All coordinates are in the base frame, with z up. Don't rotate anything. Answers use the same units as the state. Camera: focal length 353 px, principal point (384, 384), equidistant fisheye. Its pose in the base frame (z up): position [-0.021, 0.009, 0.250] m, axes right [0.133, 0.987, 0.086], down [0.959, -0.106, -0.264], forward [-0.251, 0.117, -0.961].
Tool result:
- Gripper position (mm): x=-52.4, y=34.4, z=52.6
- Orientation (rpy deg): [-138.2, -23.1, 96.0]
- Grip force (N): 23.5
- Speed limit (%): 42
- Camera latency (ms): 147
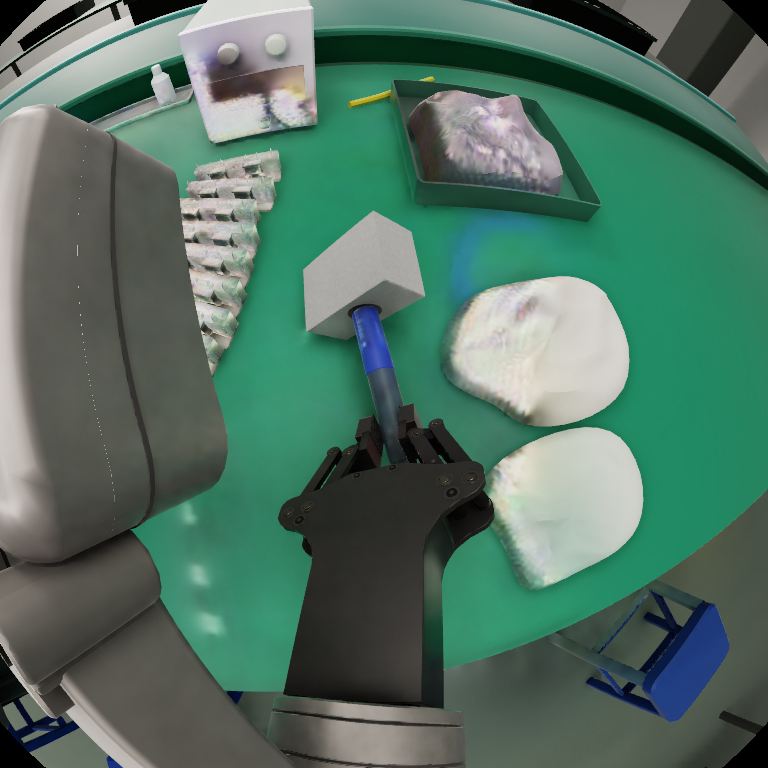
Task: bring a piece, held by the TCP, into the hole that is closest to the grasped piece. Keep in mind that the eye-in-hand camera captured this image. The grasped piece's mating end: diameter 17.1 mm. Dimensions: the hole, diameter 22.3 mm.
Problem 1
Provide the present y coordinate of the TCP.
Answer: 34.4
